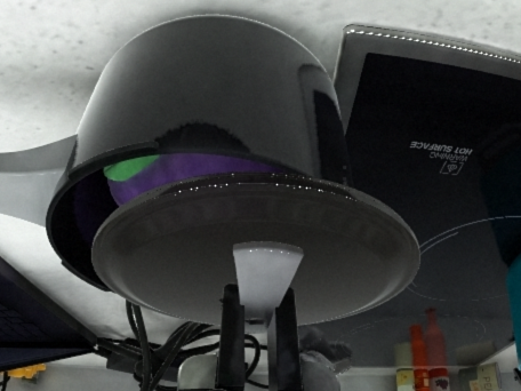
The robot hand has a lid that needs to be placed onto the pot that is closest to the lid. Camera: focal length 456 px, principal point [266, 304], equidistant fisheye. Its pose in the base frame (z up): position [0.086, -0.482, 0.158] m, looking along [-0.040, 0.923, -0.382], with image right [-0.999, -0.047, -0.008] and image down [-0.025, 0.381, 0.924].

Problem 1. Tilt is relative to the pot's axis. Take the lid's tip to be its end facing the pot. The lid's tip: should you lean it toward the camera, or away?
away

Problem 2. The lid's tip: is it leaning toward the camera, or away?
toward

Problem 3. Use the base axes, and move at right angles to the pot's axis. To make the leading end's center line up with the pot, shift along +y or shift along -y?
+y

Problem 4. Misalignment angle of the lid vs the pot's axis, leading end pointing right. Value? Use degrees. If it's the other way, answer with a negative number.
-1

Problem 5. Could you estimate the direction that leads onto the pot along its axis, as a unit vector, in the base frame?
[0.00, 0.00, -1.00]

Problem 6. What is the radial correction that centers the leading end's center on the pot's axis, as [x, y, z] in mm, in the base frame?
[19.5, 1.5, 0.0]

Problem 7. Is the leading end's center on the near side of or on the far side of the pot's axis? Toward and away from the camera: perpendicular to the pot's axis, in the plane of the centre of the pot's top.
Near side

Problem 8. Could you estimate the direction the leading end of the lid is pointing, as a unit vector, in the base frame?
[0.01, -0.04, -1.00]
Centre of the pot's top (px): [201, 254]
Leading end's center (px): [255, 265]
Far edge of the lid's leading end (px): [246, 316]
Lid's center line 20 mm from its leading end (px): [255, 319]
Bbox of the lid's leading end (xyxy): [97, 170, 415, 316]
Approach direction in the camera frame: [0.01, -0.92, 0.38]
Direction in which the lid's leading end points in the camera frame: [0.00, -0.94, 0.35]
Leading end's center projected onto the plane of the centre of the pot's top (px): [255, 254]
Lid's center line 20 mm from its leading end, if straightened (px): [254, 319]
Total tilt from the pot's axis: 2°
